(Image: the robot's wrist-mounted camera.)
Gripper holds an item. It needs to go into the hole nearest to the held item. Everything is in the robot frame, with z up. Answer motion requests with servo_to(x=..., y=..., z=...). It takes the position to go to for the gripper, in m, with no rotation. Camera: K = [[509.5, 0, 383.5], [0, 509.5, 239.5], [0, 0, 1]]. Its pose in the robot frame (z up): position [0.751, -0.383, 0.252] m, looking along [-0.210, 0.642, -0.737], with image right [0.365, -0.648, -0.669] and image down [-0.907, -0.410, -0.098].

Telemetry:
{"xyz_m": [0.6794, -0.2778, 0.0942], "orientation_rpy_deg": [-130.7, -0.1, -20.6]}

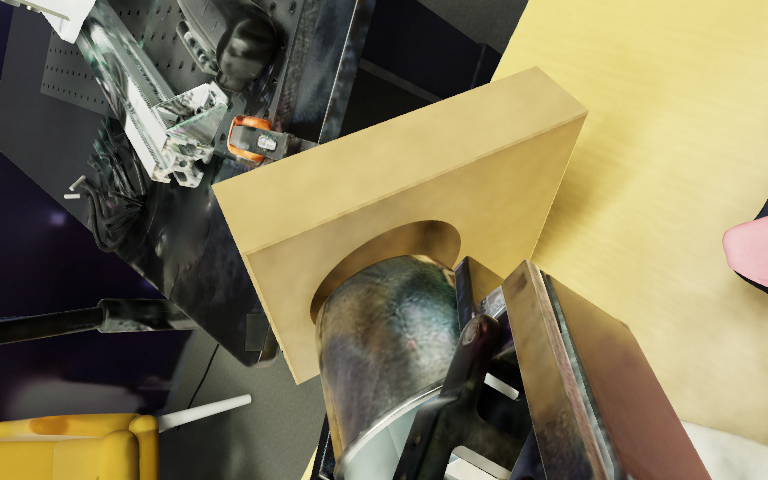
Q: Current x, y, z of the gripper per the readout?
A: [0.6794, -0.2778, 0.0942]
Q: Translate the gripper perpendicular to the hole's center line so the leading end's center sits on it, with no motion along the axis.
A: servo_to(x=0.6850, y=-0.2800, z=0.0918)
